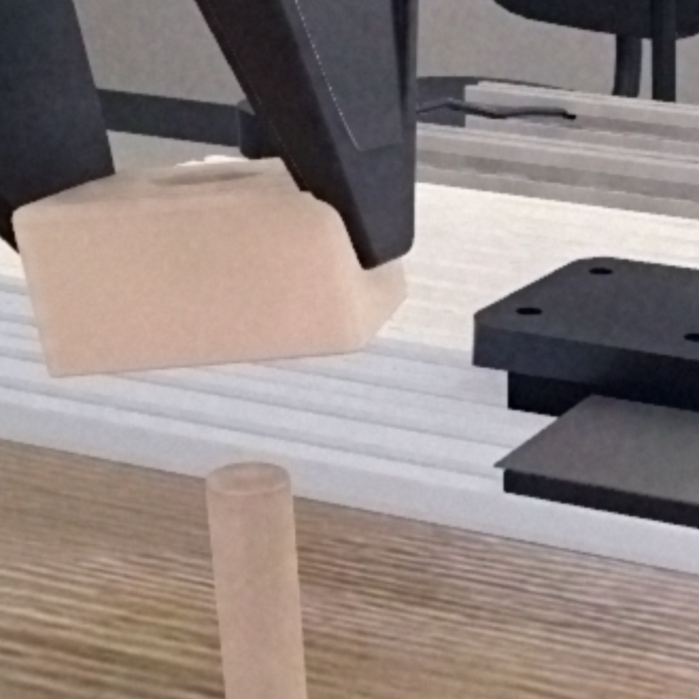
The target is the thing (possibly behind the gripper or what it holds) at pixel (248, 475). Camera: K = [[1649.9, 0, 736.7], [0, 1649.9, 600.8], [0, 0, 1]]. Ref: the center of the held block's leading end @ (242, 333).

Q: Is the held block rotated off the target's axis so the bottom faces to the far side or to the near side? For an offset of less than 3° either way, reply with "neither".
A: near side
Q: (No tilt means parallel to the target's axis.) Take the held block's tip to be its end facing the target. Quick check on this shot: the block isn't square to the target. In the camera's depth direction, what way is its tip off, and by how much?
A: Toward the camera, 6°
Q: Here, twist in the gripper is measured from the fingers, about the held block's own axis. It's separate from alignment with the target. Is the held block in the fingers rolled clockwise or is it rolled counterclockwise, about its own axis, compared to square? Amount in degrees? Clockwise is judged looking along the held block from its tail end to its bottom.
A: counterclockwise, 10°
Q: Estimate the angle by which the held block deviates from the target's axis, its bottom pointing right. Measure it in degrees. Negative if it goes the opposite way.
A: 6
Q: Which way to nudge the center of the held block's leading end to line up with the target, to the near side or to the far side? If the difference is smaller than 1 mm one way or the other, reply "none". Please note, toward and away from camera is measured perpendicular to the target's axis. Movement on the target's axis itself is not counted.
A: near side
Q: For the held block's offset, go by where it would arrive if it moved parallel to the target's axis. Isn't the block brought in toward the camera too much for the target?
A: No
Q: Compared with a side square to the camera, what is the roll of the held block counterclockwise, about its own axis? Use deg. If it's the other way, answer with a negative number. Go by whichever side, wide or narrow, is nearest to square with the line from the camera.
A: -17
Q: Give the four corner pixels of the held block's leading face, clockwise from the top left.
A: (43, 379), (142, 316), (412, 294), (359, 354)
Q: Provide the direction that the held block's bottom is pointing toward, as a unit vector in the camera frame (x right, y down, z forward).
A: [0.08, 0.93, 0.37]
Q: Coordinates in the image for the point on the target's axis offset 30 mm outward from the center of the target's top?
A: (224, 187)
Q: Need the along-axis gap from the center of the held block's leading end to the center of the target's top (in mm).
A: 14.7 mm
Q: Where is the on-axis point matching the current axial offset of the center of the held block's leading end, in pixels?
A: (237, 339)
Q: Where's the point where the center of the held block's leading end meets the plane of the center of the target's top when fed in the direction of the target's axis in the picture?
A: (252, 468)
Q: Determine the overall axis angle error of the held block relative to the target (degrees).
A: 9°
